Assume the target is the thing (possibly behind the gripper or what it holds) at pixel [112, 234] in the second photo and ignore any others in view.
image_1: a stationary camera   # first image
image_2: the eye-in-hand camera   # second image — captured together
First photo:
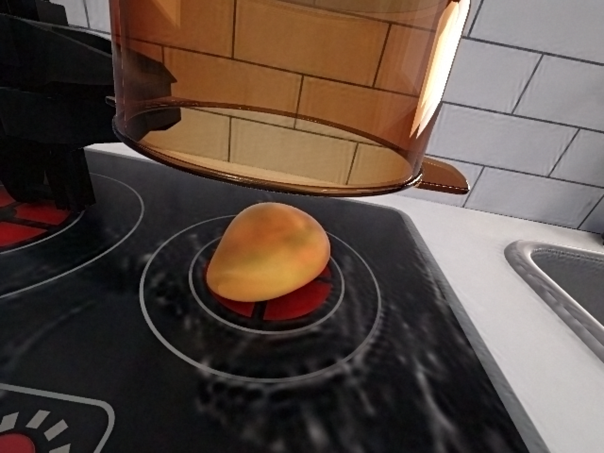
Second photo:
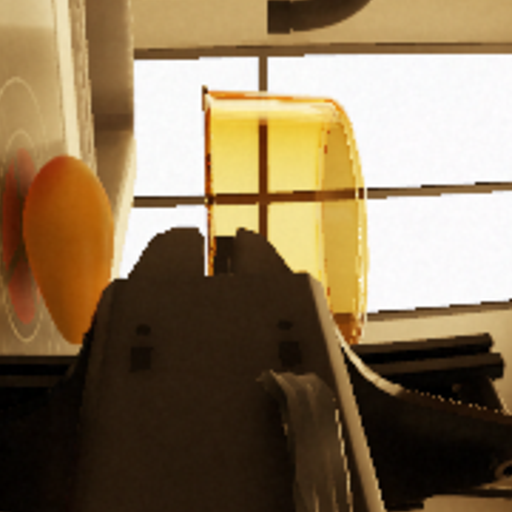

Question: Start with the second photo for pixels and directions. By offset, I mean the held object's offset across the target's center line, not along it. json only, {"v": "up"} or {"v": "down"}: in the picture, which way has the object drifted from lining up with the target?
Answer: {"v": "down"}
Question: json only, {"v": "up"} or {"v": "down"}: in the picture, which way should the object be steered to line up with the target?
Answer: {"v": "up"}
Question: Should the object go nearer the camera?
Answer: No
